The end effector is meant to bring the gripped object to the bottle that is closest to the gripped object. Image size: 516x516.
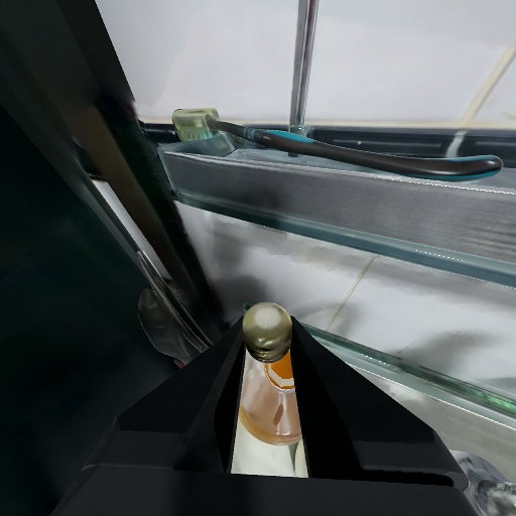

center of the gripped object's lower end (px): (267, 337)
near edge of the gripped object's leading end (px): (263, 362)
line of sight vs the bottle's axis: 15 degrees
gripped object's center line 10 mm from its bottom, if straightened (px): (267, 330)
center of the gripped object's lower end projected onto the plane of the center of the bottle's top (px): (267, 340)
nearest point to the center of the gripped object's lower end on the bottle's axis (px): (287, 356)

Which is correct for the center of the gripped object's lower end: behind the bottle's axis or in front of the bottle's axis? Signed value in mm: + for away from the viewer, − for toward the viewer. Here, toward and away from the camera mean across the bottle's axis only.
8.2

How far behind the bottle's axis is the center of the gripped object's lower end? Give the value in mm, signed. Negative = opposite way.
8.2

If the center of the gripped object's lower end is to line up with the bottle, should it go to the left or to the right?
right

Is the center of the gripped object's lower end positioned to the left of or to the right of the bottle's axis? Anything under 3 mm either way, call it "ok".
left
